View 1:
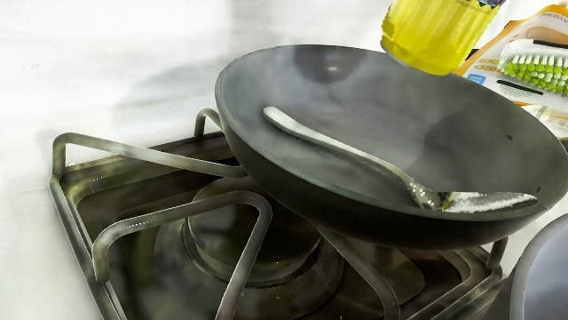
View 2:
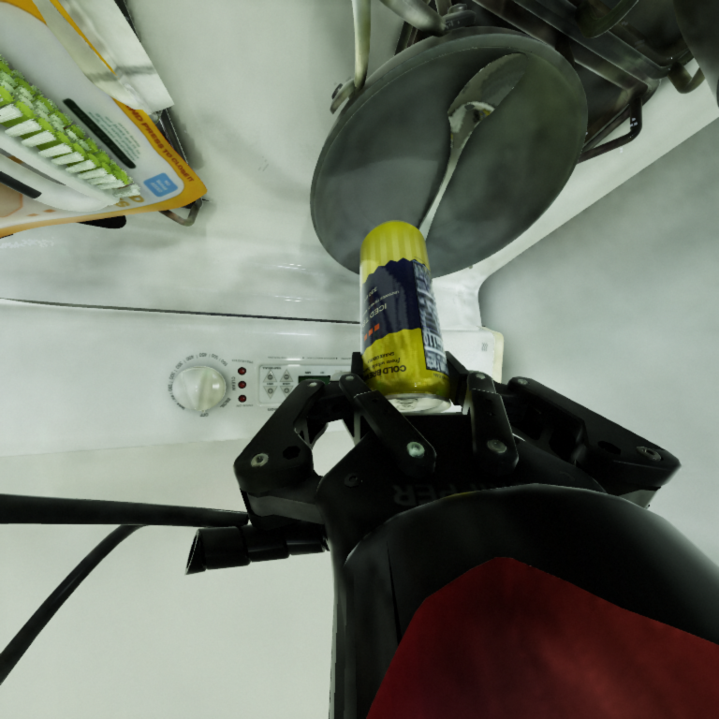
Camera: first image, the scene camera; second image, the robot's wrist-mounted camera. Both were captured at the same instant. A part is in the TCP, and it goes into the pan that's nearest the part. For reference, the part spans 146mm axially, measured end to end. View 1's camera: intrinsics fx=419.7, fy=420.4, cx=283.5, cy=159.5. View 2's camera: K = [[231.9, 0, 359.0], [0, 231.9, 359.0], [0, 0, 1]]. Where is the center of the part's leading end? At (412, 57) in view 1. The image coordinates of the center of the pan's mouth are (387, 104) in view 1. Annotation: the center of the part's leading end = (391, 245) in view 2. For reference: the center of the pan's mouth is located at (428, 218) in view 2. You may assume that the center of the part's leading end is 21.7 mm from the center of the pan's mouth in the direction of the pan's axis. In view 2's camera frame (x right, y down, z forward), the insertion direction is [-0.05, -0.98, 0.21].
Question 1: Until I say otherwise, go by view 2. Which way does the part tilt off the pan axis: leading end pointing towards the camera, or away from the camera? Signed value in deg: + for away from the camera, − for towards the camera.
13.1
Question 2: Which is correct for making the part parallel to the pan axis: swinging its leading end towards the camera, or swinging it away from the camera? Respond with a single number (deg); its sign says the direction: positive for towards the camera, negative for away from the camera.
13.1
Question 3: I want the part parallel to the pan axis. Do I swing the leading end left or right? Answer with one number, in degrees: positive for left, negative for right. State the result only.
-0.9
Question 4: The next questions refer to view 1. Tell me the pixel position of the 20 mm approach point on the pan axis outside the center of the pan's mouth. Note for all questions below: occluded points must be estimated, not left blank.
(396, 73)
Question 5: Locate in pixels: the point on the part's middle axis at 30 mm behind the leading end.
(438, 13)
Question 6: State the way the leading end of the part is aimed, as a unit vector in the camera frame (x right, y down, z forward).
[-0.34, 0.73, 0.60]
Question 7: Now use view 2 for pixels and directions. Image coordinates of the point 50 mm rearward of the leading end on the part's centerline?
(395, 288)
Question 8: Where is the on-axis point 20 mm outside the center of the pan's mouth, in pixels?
(430, 237)
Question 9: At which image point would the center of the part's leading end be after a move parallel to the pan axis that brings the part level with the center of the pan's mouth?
(389, 224)
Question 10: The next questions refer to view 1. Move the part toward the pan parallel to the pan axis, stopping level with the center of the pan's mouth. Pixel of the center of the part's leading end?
(402, 88)
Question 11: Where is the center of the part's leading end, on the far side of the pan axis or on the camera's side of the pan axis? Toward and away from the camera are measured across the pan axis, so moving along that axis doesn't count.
Far side
